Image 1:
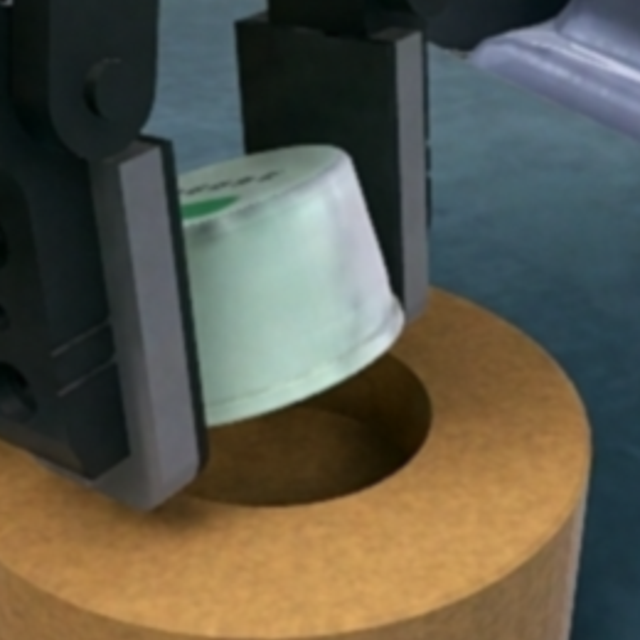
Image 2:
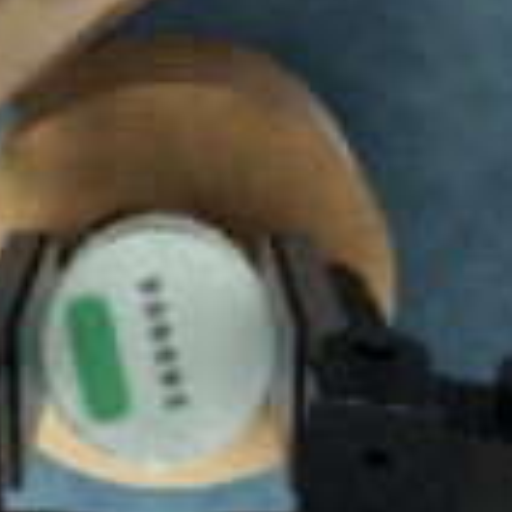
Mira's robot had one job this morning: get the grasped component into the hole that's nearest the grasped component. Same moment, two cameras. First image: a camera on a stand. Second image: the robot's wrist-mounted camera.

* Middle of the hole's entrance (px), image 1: (272, 406)
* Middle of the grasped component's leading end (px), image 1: (258, 361)
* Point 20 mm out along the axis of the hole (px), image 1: (272, 250)
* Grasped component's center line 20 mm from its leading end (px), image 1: (205, 192)
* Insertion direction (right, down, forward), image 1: [-0.03, 0.91, 0.42]
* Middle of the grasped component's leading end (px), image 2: (158, 321)
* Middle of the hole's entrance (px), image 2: (172, 300)
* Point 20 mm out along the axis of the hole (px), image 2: (174, 370)
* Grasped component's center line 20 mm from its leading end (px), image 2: (156, 345)
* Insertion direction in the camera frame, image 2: [0.00, -0.29, 0.96]
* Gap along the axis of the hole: 7.0 mm
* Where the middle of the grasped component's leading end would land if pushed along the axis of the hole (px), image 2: (158, 299)
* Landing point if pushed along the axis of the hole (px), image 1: (258, 414)
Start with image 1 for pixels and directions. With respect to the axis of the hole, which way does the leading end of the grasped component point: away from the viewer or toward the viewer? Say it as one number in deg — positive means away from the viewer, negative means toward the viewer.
-13
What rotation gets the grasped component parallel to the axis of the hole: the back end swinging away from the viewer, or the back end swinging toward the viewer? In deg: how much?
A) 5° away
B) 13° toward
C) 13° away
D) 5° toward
B
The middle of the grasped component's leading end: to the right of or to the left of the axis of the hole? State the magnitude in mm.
Left, 1.6 mm
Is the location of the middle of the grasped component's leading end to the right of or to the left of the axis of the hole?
Left
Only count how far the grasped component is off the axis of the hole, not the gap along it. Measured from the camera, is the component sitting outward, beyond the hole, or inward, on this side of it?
Inward
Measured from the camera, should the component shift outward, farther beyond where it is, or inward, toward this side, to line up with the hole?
Outward
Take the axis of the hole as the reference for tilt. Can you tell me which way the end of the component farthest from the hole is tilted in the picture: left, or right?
Left
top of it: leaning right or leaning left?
left
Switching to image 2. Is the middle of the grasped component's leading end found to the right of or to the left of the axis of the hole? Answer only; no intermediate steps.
Left
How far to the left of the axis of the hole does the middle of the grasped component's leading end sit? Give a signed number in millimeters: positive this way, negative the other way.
2.2
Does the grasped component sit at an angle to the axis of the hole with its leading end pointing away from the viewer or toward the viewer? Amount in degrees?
Away, 21°
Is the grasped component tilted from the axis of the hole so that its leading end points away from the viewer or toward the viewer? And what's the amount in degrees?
Away, 21°
